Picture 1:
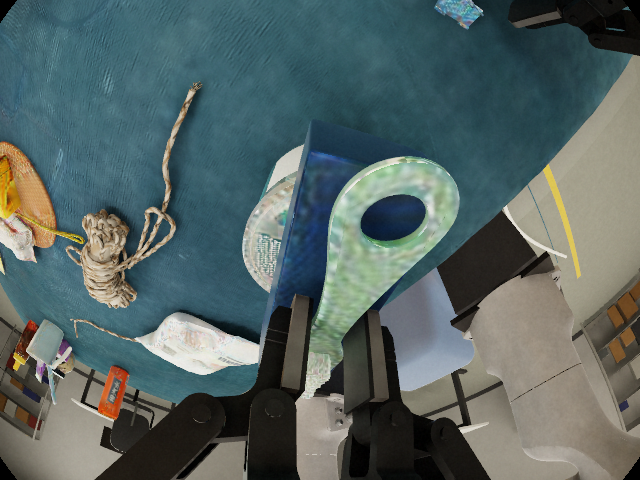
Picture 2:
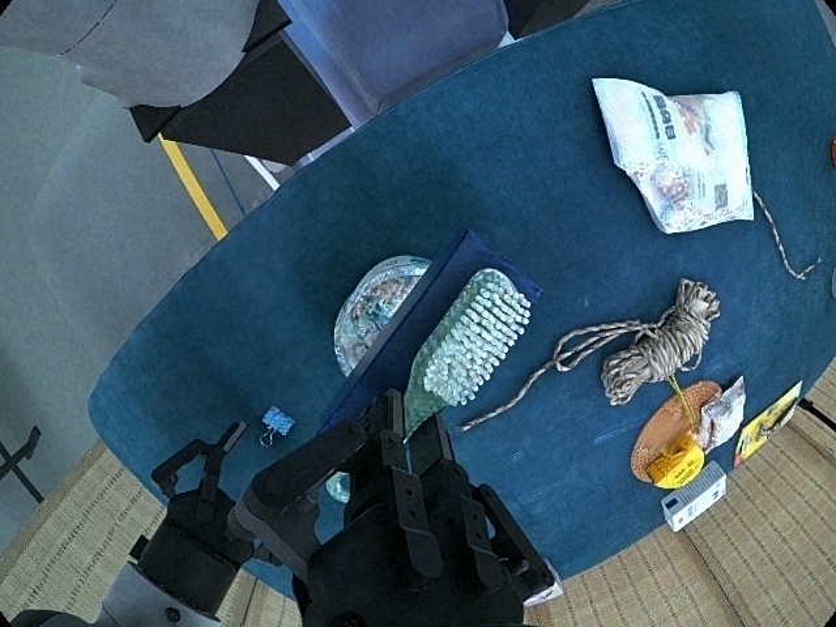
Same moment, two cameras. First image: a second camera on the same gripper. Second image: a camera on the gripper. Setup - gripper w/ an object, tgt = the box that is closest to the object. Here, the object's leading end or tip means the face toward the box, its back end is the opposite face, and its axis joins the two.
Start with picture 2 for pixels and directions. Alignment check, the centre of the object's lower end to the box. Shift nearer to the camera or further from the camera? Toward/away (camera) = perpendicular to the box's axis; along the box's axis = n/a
Nearer
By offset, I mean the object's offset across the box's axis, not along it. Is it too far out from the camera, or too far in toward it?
Too far out from the camera, 10.4 mm.
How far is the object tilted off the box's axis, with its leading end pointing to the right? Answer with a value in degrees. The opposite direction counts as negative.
-4
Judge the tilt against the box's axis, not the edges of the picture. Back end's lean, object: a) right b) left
a
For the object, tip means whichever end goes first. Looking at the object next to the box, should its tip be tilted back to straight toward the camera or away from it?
Its tip should be tilted back toward the camera.
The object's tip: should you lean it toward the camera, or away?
toward
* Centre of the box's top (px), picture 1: [325, 315]
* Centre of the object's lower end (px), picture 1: [323, 328]
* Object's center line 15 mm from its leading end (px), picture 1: [322, 361]
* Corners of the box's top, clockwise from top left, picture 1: [308, 146], [461, 191], [331, 375], [258, 367]
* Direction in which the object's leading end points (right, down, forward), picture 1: [0.02, -0.71, 0.70]
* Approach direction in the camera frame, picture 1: [-0.02, -0.65, 0.76]
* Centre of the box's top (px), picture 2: [419, 375]
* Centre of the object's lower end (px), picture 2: [415, 405]
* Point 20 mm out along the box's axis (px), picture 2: [420, 394]
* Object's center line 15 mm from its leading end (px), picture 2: [418, 419]
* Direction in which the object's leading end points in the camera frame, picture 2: [-0.10, -0.25, 0.96]
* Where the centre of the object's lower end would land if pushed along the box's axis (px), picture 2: [414, 392]
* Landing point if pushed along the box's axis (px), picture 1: [322, 302]
